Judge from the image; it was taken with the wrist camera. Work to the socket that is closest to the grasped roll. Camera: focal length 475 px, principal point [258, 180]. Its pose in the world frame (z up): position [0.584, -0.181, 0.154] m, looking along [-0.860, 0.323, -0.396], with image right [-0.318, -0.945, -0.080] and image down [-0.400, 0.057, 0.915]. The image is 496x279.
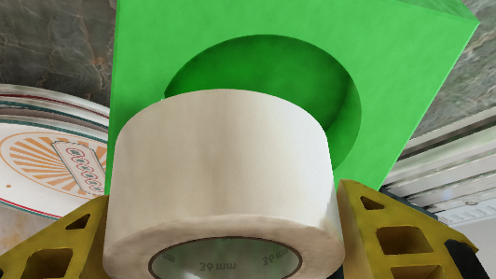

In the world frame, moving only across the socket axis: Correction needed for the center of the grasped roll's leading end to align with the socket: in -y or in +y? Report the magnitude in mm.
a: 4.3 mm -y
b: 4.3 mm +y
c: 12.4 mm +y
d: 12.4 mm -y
d

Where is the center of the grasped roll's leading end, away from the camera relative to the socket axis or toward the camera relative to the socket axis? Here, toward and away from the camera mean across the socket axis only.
Away

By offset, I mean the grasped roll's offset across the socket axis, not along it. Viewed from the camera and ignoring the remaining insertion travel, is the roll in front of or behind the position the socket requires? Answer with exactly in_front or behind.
behind

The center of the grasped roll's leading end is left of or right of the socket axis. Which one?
Left

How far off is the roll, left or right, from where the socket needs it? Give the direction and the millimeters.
12.7 mm left

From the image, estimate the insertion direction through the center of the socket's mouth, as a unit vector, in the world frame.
[-0.33, 0.25, -0.91]

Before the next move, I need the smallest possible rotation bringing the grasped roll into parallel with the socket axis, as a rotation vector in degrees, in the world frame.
[6, 15, 2]

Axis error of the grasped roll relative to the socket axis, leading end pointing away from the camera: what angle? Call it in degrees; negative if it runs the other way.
-16

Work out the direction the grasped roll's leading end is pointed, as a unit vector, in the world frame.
[-0.07, 0.17, -0.98]

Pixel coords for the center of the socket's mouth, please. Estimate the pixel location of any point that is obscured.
[260, 128]

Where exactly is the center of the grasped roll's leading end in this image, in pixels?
[223, 158]

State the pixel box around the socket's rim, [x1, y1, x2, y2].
[158, 34, 361, 199]

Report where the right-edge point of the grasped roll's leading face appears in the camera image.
[326, 152]

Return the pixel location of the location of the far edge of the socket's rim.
[262, 199]

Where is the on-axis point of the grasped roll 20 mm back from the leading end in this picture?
[224, 214]

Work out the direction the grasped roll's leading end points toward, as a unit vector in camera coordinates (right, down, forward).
[-0.06, -0.86, 0.51]

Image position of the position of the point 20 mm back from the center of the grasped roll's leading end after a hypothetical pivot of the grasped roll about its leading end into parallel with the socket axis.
[224, 203]

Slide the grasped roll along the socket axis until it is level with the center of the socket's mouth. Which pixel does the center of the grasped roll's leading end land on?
[223, 136]
